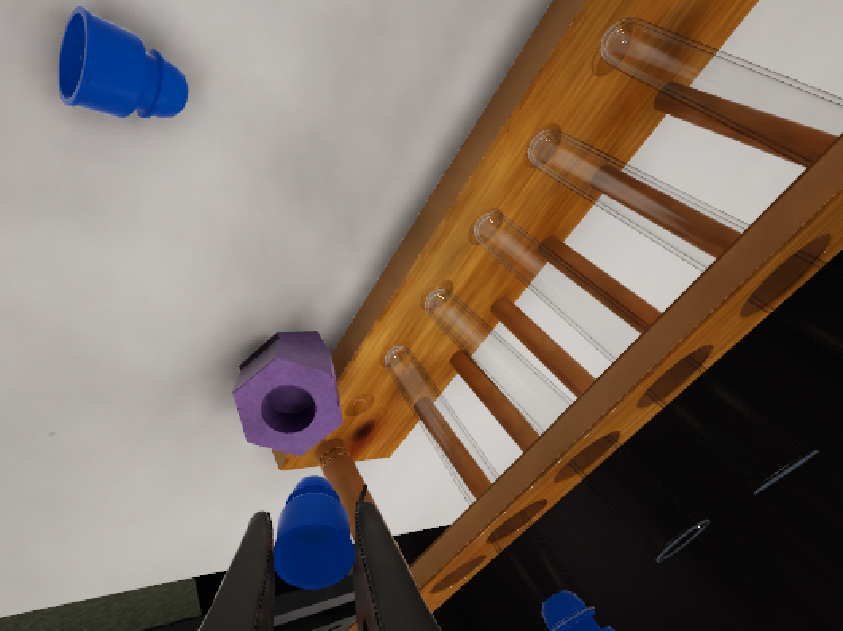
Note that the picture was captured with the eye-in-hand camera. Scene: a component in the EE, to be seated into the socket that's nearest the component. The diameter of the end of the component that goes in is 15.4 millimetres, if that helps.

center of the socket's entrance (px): (288, 409)
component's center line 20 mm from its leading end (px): (313, 557)
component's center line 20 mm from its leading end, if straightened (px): (313, 558)
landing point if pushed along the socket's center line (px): (314, 402)
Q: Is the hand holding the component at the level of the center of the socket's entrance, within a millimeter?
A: no
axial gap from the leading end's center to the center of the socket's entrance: 40.1 mm
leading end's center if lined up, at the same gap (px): (278, 497)
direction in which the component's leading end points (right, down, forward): [-0.06, -0.29, 0.96]
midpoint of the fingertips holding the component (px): (314, 525)
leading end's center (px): (313, 488)
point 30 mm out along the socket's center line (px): (281, 470)
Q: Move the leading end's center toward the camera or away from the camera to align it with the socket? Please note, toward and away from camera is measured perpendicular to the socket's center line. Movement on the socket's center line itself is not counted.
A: away
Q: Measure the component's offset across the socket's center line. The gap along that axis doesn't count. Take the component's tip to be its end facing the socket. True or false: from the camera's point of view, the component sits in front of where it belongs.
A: True
